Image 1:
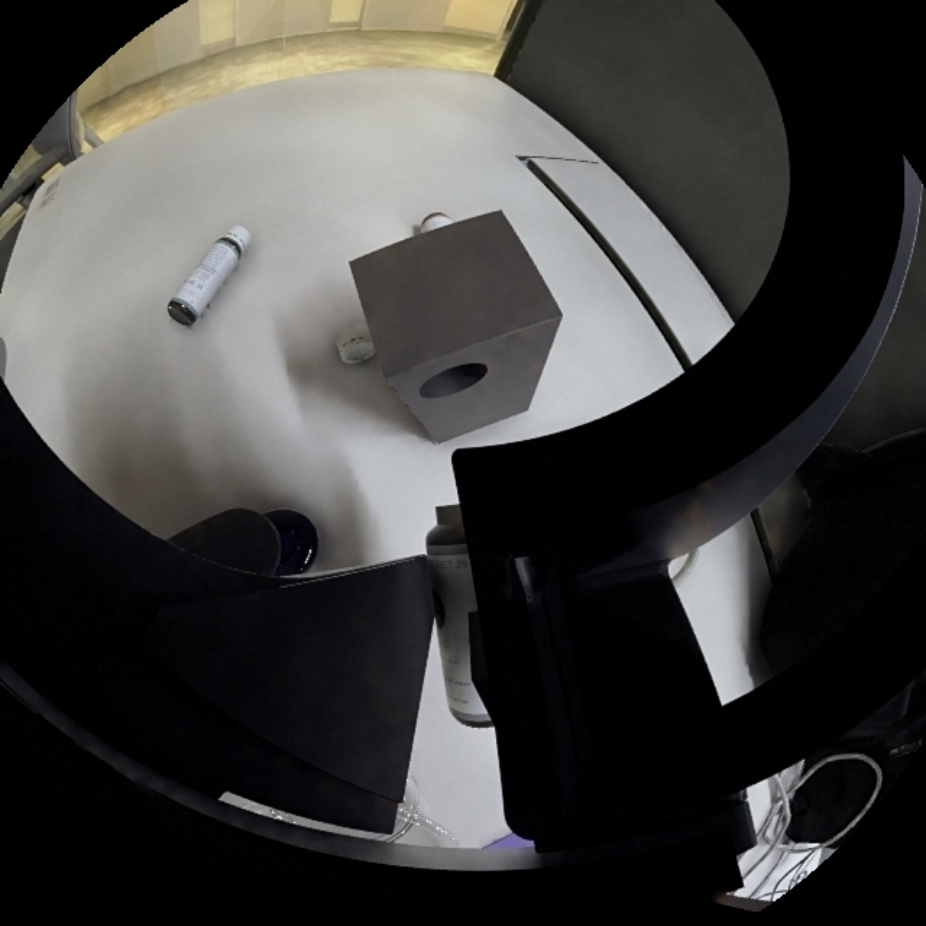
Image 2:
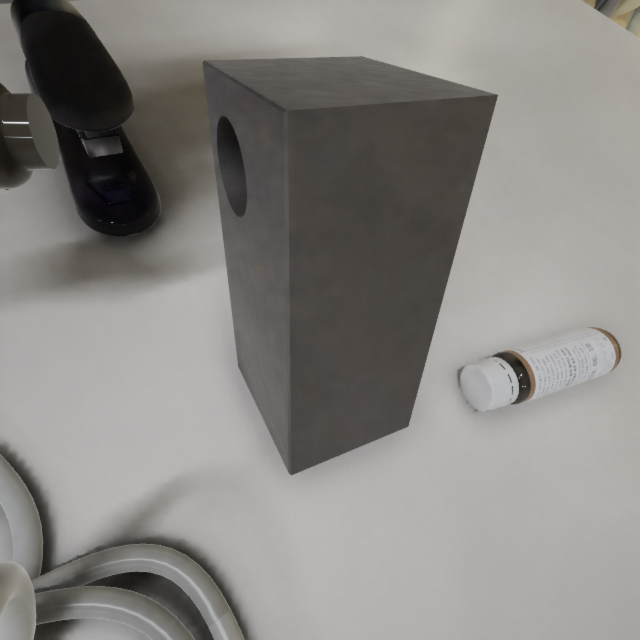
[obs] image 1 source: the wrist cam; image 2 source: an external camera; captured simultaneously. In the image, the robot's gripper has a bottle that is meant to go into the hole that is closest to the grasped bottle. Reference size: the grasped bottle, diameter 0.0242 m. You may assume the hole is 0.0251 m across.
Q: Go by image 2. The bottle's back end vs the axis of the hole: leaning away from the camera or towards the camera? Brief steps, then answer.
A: If it were straight, the bottle would be seen about 95° from end-on
It's seen about 108° from end-on
Its back end leans 108 - 95 = 13° away from the camera, so its leading end points towards the camera
Answer: away

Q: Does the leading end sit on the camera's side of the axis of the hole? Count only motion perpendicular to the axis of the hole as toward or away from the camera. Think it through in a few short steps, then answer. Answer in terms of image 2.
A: Image 2: leading end at [44, 132], hole at [231, 168]
Image 1: leading end at [461, 503], hole at [453, 381]
Let g be the gap along the axis, d the offset away from image 2's camera, and s the offset downward in image 2
s ≈ -12.3 mm
In image 2 it looks 40.6 mm out along the axis: 0.97 g + 0.25 d + 0.01 s = 40.6
In image 1 it looks -10.7 mm across the axis (right is positive): -0.96 d + 0.26 s = -10.7
Solving: g = 40.0 mm, d = 7.8 mm
Answer: no

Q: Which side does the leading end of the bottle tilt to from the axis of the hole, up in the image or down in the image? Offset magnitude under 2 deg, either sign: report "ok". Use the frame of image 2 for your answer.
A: down

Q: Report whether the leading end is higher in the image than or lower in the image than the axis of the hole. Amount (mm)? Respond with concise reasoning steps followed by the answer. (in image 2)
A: Leading end at [44, 132], hole at [231, 168]
Gap along the axis ≈ 40.1 mm
Pushed straight in, it lands at [215, 119]
Its miss has a component of 51.1 px up in the image
Scale that way ≈ 4.14 px/mm
Offset = 51.1 / 4.14 = 12.3 mm
Answer: higher, 12.3 mm

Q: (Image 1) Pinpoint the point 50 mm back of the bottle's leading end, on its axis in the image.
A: [480, 660]

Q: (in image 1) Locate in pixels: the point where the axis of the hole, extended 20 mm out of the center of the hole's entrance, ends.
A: [474, 434]

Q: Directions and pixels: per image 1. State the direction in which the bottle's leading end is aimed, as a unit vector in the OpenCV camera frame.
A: [-0.11, -0.99, 0.11]

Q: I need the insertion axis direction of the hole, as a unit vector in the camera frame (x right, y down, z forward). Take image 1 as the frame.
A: [-0.35, -0.93, 0.13]

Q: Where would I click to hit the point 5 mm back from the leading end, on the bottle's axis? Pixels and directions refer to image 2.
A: [20, 133]

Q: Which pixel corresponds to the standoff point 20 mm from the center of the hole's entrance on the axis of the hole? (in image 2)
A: [151, 178]

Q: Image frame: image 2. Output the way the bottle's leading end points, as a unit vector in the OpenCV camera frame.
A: [0.98, -0.11, 0.19]

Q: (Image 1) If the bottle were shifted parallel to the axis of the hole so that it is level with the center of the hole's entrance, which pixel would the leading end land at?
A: [418, 384]
